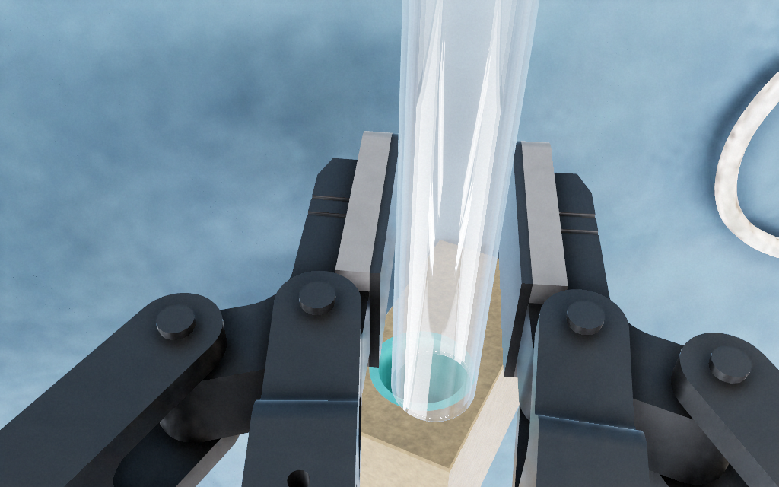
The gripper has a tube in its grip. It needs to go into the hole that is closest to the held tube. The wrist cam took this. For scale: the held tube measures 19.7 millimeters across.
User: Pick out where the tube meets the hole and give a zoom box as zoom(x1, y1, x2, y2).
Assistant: zoom(230, 67, 650, 487)
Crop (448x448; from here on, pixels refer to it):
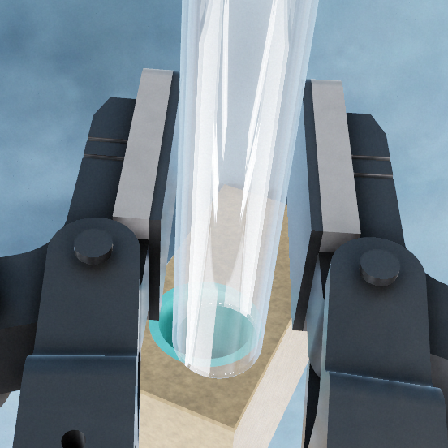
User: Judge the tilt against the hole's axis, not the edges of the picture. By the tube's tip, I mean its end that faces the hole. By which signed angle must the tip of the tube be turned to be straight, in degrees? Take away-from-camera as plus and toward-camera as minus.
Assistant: -7°
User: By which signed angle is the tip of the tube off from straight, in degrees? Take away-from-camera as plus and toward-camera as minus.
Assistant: +7°
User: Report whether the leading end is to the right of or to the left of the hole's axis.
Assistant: Right
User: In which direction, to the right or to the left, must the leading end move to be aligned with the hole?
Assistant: Left
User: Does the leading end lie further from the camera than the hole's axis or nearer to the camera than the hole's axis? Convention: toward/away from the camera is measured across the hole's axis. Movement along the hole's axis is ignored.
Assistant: Nearer
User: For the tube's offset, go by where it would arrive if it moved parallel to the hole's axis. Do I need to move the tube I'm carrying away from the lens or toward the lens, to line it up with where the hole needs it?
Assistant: I need to move it away from the lens.
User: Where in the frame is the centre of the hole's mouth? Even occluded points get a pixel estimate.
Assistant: [205, 322]
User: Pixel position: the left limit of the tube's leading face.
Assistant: [172, 335]
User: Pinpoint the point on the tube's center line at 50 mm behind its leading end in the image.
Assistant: [232, 181]
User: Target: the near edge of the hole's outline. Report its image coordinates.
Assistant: [202, 358]
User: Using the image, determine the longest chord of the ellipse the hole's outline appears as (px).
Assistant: 94 px
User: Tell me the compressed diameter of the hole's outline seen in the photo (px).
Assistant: 70 px
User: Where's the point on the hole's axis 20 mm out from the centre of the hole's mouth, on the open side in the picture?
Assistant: [209, 258]
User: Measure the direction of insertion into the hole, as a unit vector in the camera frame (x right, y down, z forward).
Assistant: [-0.02, 0.78, 0.63]
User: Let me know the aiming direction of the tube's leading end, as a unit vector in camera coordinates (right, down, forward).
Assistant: [-0.01, 0.69, 0.72]
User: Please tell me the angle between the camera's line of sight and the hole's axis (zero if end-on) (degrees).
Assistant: 42°
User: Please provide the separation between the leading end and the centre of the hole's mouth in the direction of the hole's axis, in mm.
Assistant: 1.6 mm
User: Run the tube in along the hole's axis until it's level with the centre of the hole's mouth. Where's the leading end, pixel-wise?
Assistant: [216, 344]
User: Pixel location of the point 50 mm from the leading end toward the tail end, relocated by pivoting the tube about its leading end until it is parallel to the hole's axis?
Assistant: [232, 157]
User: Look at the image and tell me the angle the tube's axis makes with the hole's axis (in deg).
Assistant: 7°
